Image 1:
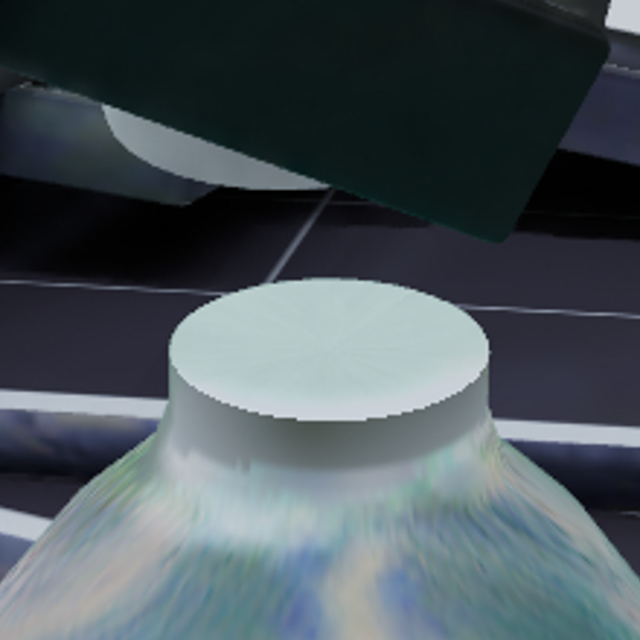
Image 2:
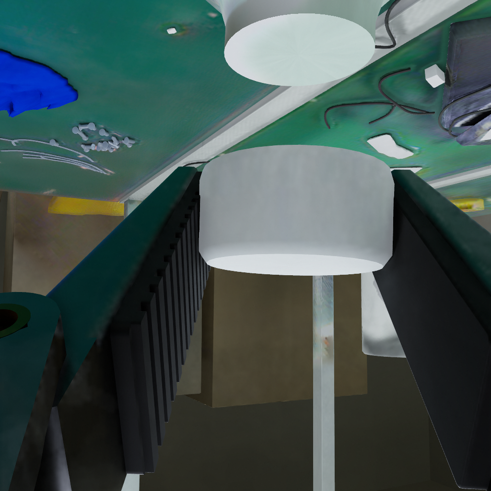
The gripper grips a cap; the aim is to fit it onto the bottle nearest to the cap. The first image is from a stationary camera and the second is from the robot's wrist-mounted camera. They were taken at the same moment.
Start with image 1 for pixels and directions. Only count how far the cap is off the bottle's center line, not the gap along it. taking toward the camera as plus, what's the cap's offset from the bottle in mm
+2.0 mm
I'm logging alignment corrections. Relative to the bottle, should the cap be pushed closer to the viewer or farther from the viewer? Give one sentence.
It should be pushed farther from the viewer.
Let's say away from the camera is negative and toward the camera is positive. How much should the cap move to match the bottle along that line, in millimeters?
-2.0 mm
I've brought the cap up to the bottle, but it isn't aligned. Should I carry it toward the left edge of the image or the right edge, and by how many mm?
The right edge, 3.2 mm
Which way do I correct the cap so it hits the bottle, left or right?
right
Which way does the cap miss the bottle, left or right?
left
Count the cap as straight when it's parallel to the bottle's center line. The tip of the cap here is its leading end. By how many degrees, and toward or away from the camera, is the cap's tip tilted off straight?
2.1 degrees, away from the camera.
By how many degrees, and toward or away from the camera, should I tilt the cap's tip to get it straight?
2.1 degrees, toward the camera.
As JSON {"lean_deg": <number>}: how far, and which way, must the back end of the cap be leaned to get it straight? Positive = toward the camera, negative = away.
{"lean_deg": -2.1}
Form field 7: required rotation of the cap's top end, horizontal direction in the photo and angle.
Right, 2.0°
